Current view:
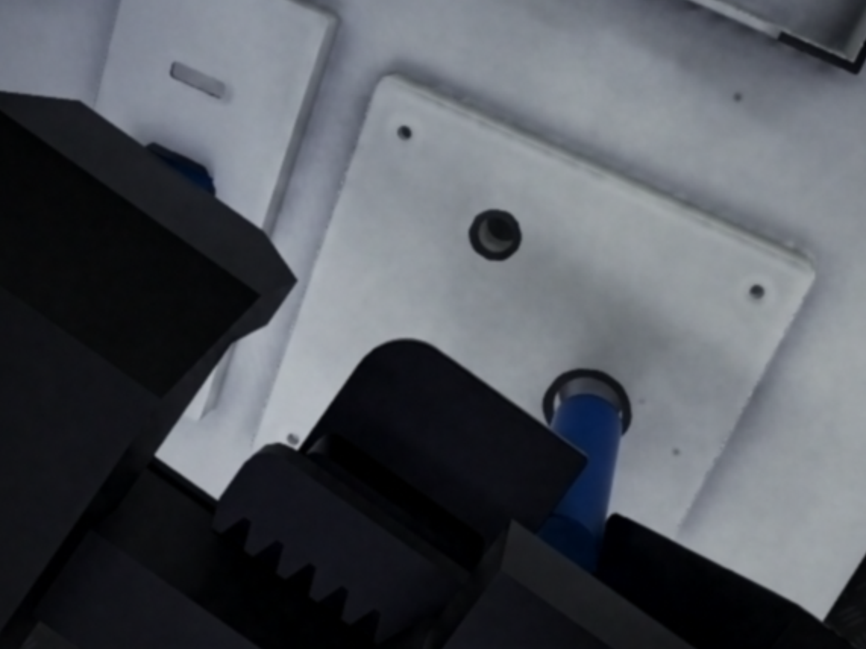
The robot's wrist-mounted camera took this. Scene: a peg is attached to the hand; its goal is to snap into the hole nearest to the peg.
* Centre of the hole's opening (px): x=587, y=409
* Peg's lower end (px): x=587, y=424
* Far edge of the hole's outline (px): x=579, y=438
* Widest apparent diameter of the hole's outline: 70 px
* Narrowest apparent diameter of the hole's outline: 61 px
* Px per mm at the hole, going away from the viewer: 3.6
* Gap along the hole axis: 13 mm
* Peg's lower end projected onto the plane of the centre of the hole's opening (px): x=594, y=400
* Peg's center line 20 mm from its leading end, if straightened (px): x=575, y=470

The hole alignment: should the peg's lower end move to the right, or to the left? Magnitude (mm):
1 mm left

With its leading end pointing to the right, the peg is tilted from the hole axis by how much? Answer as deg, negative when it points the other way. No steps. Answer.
0

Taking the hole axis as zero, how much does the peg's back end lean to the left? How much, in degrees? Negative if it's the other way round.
0

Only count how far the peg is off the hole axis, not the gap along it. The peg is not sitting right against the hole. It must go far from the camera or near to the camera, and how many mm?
Far from the camera, by 3 mm.

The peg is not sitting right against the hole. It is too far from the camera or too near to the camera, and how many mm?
Too near to the camera, by 3 mm.
